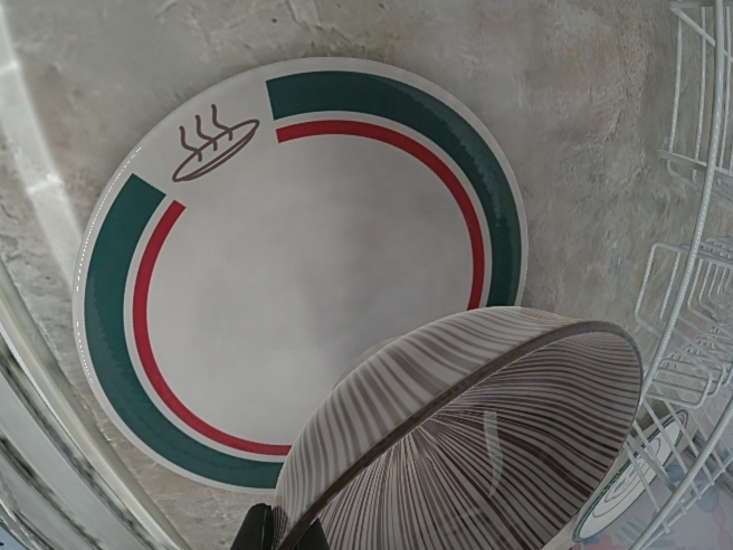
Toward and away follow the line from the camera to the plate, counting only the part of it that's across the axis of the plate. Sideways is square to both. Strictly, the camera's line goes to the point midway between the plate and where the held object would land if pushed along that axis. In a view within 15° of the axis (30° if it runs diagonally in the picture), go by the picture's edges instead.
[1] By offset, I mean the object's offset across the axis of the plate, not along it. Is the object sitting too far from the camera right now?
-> Yes
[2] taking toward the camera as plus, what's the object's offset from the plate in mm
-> -20.5 mm
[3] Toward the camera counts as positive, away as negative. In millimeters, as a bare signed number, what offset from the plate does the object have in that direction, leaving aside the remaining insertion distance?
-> -20.5
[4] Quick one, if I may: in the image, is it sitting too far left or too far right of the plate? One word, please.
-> right
